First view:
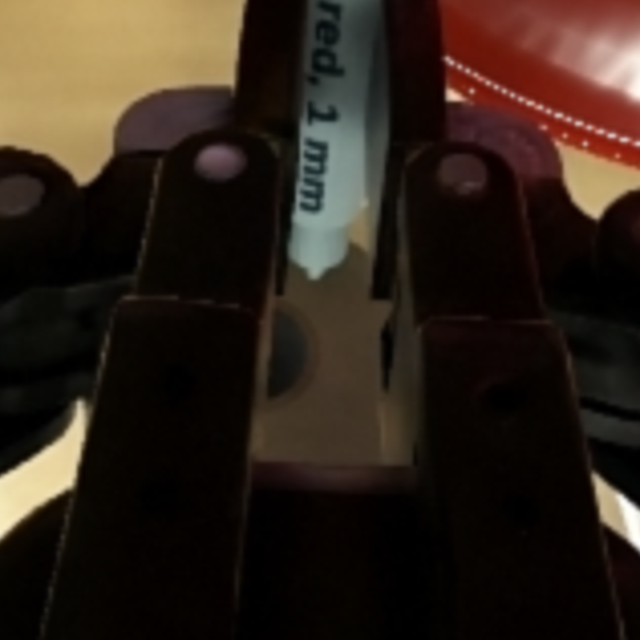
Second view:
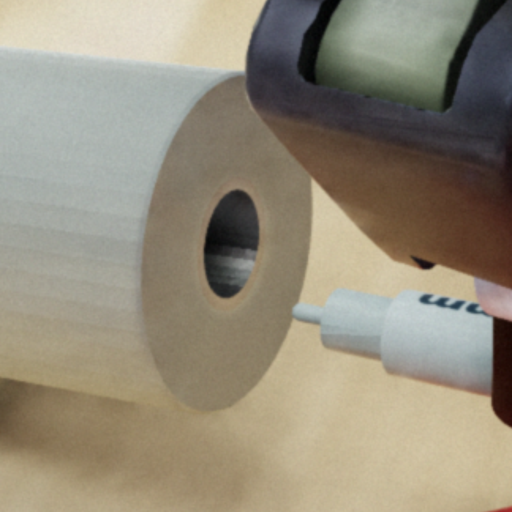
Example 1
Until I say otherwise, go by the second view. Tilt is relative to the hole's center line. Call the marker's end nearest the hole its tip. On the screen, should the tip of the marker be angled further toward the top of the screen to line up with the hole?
No

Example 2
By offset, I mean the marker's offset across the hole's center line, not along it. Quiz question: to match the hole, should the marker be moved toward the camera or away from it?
Away from it

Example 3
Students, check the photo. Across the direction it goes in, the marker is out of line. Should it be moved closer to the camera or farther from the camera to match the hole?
Farther

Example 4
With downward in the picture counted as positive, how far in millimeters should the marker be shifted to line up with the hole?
-8.0 mm
